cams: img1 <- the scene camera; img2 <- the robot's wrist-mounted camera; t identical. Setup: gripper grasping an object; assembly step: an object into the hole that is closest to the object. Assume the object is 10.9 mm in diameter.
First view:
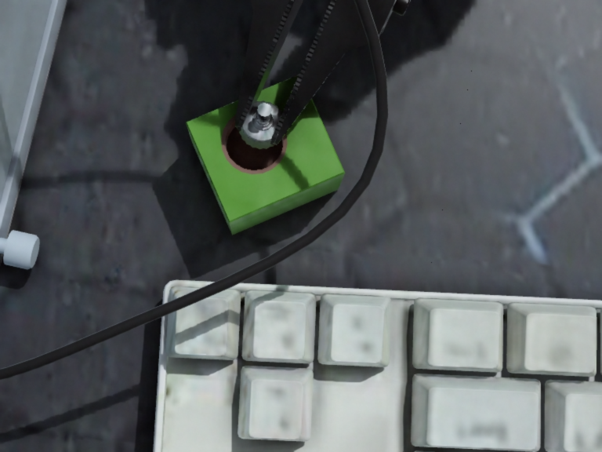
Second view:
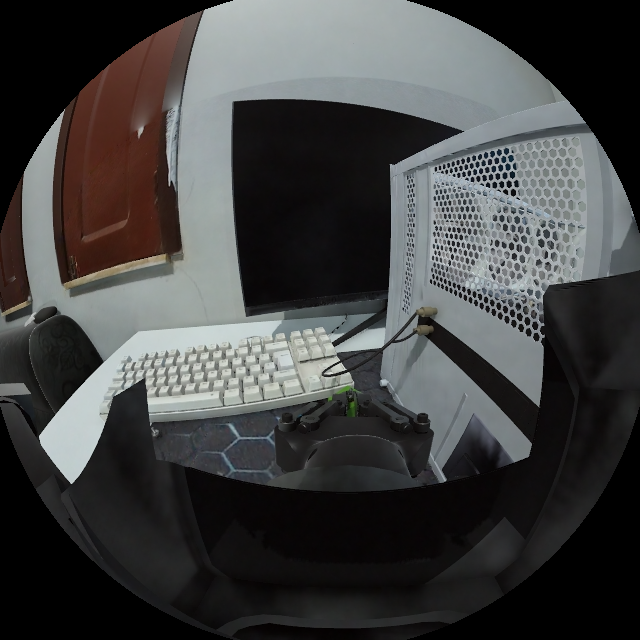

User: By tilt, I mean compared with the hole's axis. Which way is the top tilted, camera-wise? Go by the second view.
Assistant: Toward the camera.
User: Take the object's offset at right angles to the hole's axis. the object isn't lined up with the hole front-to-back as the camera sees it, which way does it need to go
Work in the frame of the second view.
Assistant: back, away from the camera
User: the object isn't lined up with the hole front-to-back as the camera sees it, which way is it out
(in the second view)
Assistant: forward, toward the camera
